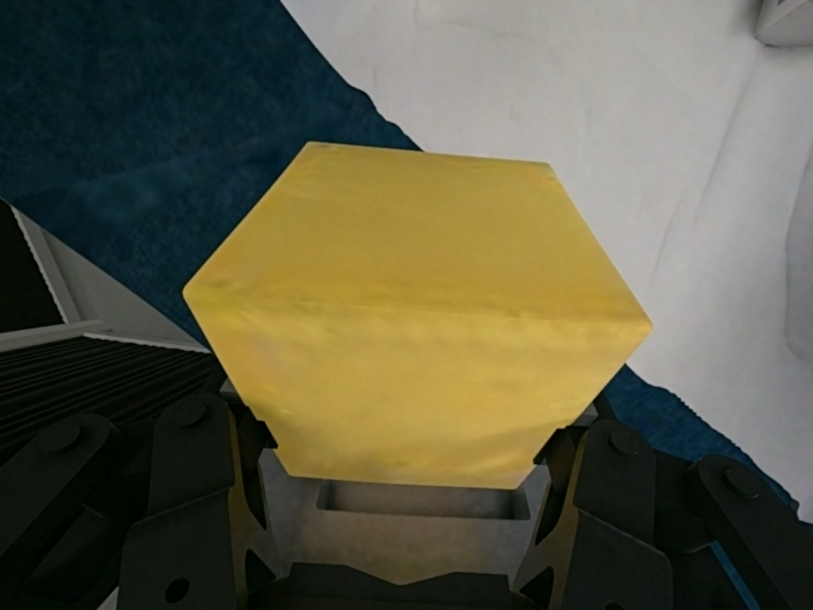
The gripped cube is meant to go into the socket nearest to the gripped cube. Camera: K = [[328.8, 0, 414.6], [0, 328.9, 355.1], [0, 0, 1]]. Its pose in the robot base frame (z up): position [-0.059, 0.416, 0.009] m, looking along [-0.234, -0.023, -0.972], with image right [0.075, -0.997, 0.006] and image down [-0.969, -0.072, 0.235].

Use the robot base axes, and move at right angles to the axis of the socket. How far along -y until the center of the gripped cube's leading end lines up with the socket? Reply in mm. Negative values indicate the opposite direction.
8.3
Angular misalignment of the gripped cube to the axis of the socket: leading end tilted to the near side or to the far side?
far side
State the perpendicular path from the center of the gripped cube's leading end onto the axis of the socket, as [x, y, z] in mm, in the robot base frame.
[1.7, -8.3, -3.4]
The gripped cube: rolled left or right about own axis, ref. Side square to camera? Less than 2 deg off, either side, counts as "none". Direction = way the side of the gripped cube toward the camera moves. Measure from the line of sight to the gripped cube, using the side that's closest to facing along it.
none
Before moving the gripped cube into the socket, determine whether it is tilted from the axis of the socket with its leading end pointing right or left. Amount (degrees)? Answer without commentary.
1 deg left
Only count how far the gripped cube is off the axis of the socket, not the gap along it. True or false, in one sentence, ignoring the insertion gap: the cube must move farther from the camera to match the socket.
True, it must move farther from the camera.
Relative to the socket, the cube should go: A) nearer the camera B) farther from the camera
B
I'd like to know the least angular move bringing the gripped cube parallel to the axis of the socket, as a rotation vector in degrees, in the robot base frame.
[0, 8, 0]
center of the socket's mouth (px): (425, 427)
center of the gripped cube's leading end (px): (409, 391)
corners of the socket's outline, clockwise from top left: (352, 363), (497, 373), (532, 523), (314, 510)
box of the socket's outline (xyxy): [314, 363, 532, 523]
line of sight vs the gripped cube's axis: 35 deg
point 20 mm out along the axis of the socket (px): (429, 396)
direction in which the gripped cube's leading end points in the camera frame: [-0.07, 0.66, 0.75]
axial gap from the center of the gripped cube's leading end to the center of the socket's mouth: 26.1 mm
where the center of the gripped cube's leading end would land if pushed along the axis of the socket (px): (405, 433)
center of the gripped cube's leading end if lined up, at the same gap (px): (431, 386)
